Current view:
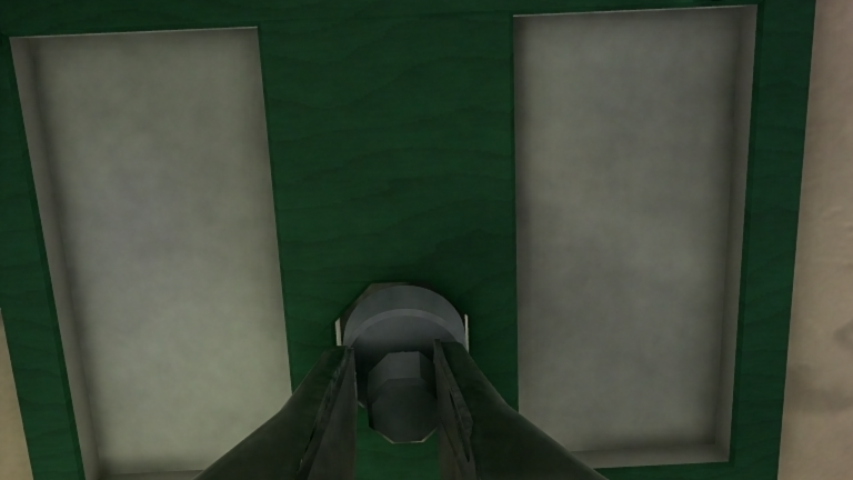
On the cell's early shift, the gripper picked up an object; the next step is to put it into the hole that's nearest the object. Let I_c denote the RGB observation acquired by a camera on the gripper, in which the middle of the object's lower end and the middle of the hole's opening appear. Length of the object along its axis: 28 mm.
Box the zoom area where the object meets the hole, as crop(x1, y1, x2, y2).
crop(200, 170, 490, 460)
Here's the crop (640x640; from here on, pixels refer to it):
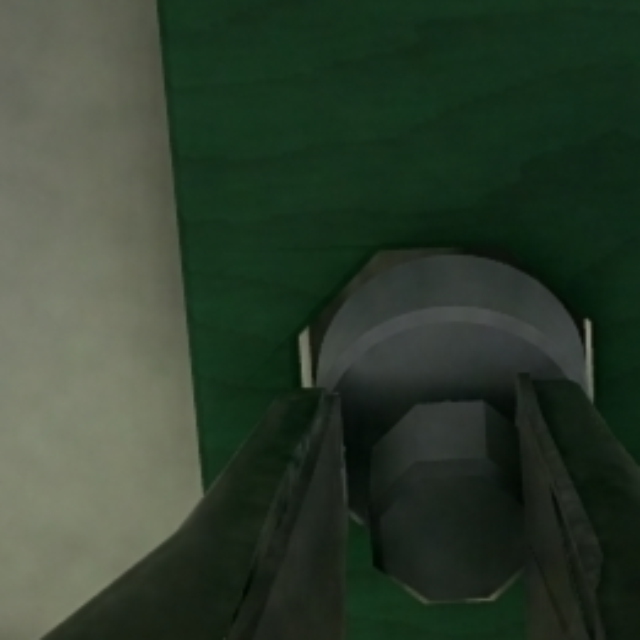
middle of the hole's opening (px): (447, 389)
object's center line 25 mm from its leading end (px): (455, 518)
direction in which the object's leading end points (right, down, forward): [-0.04, -0.37, 0.93]
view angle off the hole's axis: 22°
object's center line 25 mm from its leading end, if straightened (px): (450, 482)
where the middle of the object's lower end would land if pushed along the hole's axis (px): (452, 360)
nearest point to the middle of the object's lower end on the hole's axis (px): (447, 400)
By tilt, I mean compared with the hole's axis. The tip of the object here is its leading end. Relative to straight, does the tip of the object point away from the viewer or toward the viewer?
toward
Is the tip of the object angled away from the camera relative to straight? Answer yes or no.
no
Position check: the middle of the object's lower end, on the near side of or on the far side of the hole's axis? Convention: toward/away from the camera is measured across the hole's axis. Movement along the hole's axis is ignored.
near side
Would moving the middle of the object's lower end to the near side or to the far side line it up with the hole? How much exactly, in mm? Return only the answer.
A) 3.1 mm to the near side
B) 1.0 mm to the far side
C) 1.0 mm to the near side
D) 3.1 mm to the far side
D
